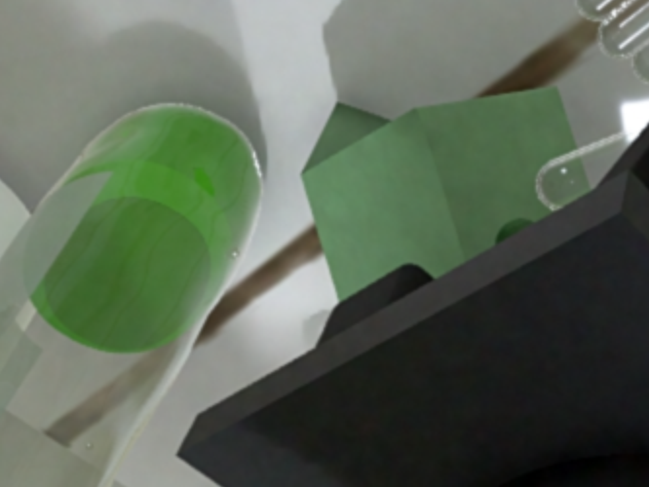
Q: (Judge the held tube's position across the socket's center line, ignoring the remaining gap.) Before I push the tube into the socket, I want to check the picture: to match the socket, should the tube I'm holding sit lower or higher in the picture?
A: lower
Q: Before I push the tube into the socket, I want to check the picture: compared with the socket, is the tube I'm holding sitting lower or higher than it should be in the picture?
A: higher
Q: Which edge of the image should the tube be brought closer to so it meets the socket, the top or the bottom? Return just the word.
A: bottom
